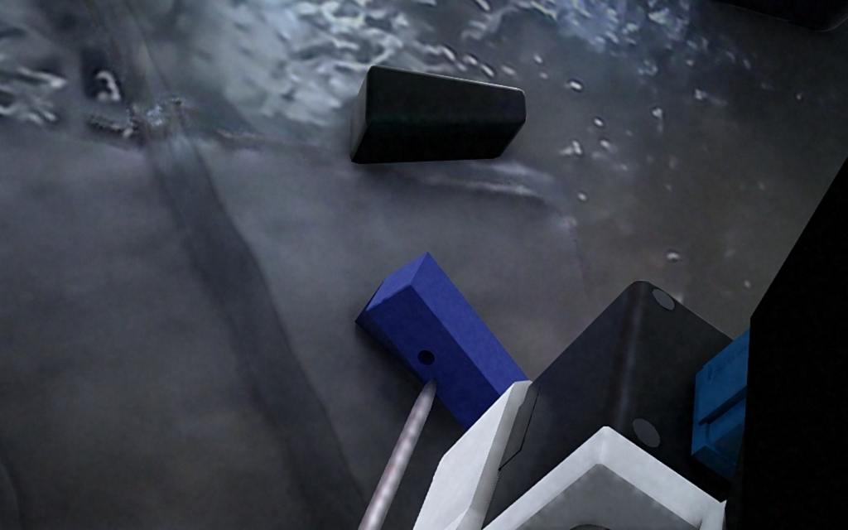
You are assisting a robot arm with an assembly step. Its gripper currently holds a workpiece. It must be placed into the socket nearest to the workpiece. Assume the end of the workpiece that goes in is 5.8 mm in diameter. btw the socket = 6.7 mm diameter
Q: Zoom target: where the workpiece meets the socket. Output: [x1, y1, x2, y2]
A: [390, 340, 490, 440]
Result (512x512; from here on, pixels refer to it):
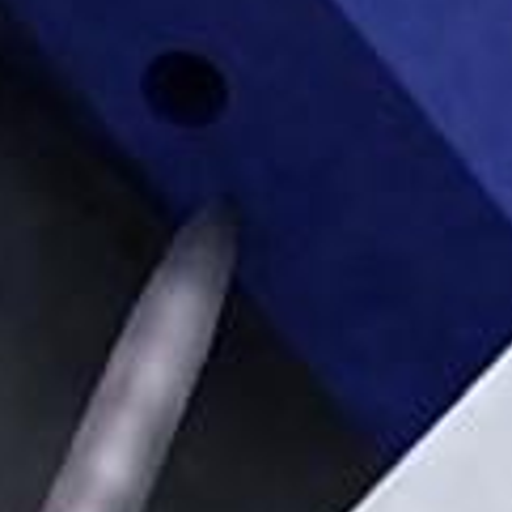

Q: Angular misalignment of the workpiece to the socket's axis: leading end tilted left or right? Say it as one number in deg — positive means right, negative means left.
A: +1

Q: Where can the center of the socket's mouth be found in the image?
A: (184, 89)

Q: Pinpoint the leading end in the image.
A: (226, 198)

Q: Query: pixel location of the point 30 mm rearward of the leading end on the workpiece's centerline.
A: (117, 459)

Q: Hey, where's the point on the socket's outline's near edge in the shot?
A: (198, 55)

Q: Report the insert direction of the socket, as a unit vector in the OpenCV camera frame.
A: [0.24, -0.45, 0.86]

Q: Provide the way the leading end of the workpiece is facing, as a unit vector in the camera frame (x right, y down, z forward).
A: [0.25, -0.43, 0.87]

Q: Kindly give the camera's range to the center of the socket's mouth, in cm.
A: 28.8 cm

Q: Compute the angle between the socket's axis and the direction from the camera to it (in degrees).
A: 37 degrees

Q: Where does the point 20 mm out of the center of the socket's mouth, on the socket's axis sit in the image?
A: (115, 250)

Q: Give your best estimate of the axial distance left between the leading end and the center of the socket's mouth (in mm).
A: 10.1 mm

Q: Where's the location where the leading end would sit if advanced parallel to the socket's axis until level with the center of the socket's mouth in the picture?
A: (258, 119)

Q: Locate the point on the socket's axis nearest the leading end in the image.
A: (150, 168)

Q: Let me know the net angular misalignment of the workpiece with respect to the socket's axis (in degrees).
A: 1 degree
